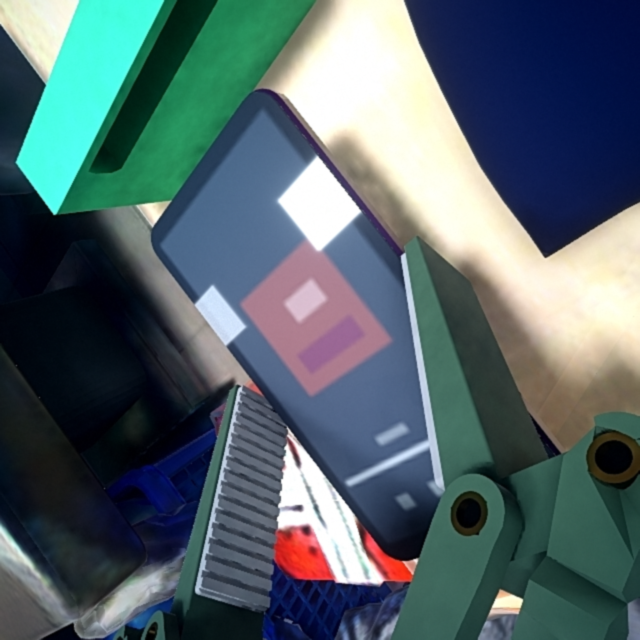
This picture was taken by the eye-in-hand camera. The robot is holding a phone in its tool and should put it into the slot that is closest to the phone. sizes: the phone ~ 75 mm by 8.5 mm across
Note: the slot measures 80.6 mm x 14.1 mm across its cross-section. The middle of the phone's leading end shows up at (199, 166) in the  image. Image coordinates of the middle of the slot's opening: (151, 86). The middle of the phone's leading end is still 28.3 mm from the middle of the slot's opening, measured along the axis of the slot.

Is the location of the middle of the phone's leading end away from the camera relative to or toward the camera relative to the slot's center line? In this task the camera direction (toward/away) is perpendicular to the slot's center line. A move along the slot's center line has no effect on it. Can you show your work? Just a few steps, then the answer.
Leading end at (199, 166), slot at (151, 86)
Gap along the axis ≈ 28.3 mm
Pushed straight in, it lands at (150, 100)
Its miss has a component of 11.0 px away from the camera
Scale that way ≈ 2.0 px/mm
Offset = 11.0 / 2.0 = 5.5 mm
=> Away
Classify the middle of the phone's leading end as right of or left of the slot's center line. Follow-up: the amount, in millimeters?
3.2 mm left
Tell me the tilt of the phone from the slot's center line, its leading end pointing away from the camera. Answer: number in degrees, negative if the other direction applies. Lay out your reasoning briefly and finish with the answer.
Leading end at (199, 166)
50 mm back along its center line: (291, 284)
If it were straight, that would be at (289, 285)
The difference has a component of 0.4 px away from the camera
At about 0.46 px/mm, that's 0.4 / 0.46 = 0.9 mm
Its rear end leans asin(0.9 / 50) = 1° that way, so its leading end points toward the camera
=> -1
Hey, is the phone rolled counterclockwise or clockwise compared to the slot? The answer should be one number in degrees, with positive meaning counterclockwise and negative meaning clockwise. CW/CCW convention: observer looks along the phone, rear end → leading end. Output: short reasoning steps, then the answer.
Across its leading end, its midline runs from (153, 230) to (257, 86)
Matched to the slot, that would run from (154, 229) to (256, 85)
So it's rolled about 1° clockwise
=> -1
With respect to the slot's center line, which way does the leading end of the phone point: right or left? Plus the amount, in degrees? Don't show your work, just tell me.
1° left
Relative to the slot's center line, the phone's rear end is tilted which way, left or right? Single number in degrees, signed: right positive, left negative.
1
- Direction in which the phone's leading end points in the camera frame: [-0.61, -0.79, 0.04]
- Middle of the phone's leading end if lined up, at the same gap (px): (202, 154)
